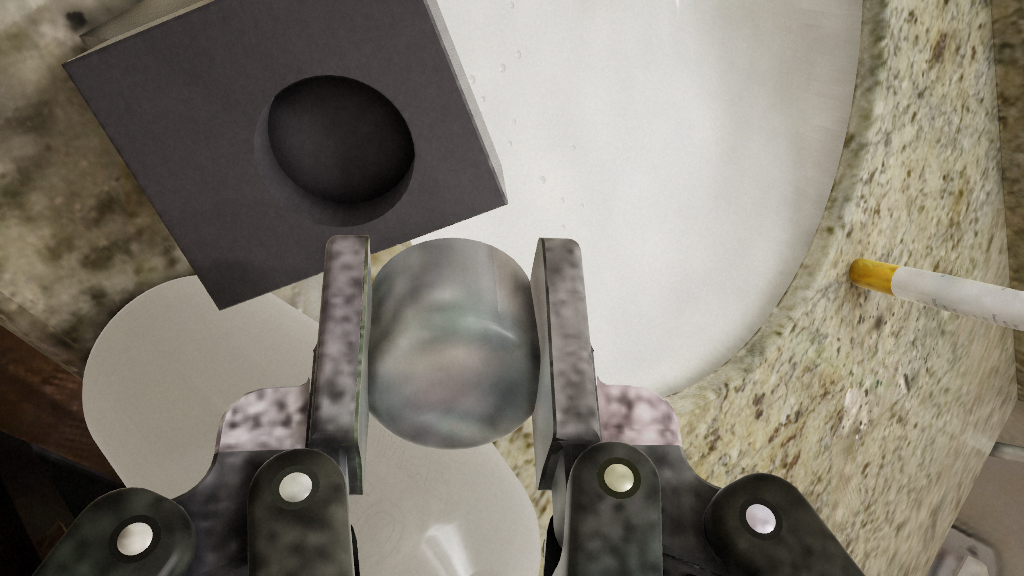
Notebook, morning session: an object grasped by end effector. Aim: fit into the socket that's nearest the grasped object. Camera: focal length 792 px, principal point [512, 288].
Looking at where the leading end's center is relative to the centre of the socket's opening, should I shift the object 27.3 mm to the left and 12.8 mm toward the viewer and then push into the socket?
No. Tilt the object's back end 2 degrees to the left and 8 degrees toward the viewer, pivoting on its leading end. Then make that move, and guide it straight in.
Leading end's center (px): [452, 307]
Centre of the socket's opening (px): [335, 154]
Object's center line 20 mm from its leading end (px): [453, 381]
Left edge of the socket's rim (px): [254, 139]
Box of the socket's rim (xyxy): [254, 75, 414, 227]
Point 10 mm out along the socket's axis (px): [328, 170]
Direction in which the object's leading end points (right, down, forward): [-0.07, -0.60, 0.80]
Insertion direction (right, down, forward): [-0.07, -0.47, 0.88]
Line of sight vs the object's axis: 38 degrees
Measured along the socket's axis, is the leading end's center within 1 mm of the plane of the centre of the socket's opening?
No
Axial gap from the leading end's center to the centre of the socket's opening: 34.0 mm
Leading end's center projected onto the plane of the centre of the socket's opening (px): [451, 232]
